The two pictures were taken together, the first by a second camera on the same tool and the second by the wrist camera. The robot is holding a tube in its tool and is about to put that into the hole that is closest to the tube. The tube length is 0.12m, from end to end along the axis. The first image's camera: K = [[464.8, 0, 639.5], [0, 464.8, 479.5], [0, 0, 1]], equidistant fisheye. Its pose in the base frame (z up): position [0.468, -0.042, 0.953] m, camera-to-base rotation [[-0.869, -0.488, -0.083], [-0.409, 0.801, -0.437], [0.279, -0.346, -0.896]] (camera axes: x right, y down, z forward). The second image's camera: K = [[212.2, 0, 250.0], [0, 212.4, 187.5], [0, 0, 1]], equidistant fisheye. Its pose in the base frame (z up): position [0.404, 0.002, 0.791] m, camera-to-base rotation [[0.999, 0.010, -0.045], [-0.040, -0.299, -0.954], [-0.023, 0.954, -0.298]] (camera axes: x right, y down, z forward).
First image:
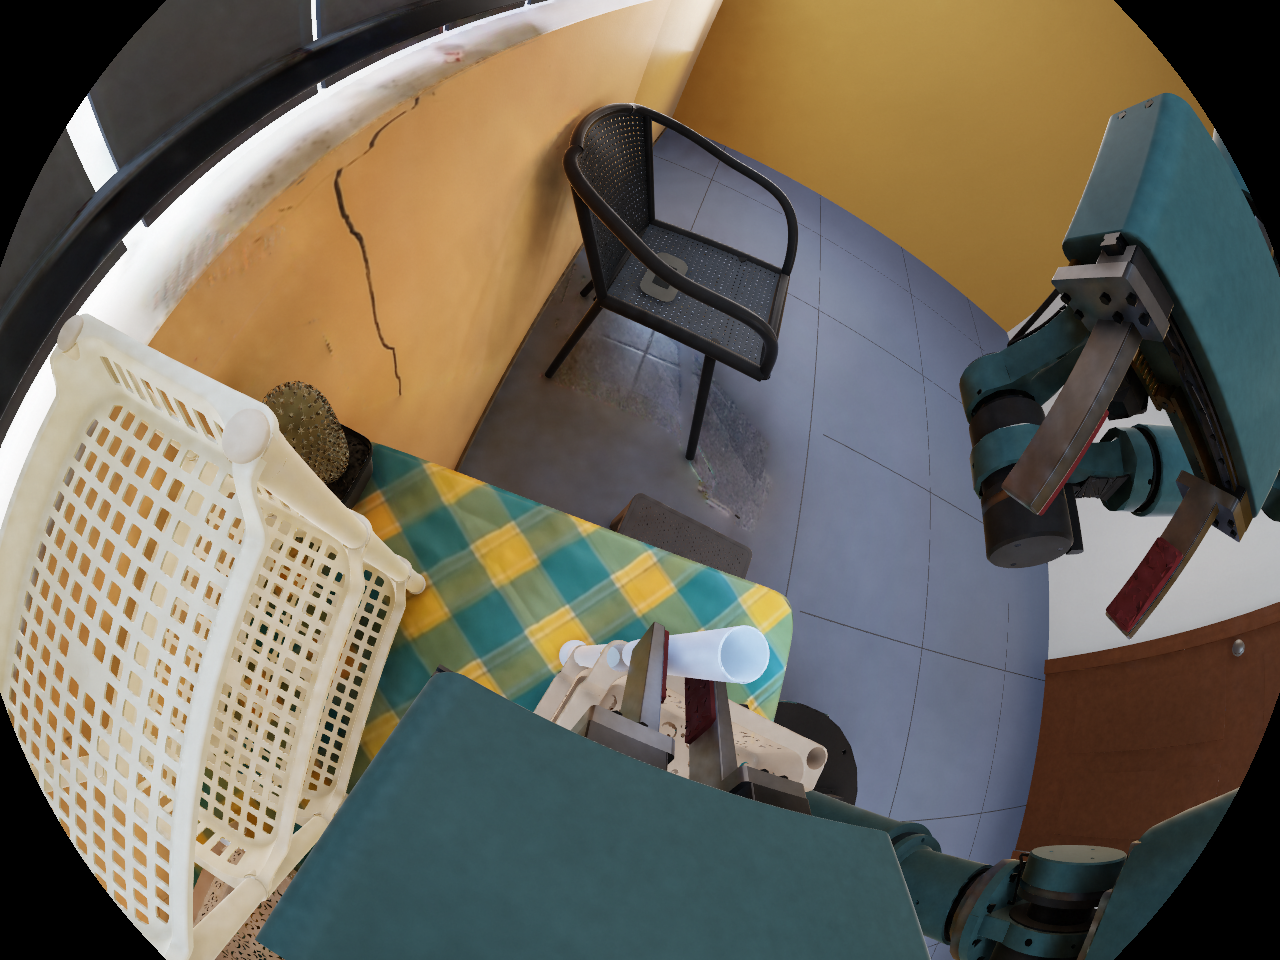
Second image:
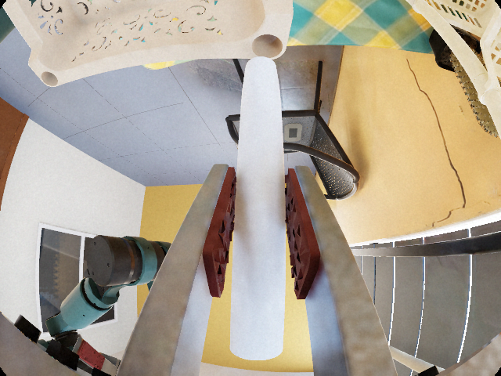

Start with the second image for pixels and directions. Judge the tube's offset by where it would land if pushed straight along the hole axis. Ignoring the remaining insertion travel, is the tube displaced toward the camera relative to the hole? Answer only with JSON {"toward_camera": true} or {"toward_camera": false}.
{"toward_camera": false}
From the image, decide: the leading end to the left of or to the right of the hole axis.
left
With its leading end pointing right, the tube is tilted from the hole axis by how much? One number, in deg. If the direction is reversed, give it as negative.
0
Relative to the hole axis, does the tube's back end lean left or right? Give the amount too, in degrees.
0°
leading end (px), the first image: (635, 654)
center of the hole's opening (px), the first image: (620, 657)
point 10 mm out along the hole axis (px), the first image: (625, 658)
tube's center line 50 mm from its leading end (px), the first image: (666, 655)
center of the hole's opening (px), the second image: (267, 46)
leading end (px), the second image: (260, 67)
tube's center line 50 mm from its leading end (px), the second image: (260, 155)
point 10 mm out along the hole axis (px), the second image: (267, 57)
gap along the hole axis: 13.6 mm
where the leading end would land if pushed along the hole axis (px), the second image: (260, 52)
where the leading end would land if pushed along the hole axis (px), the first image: (628, 654)
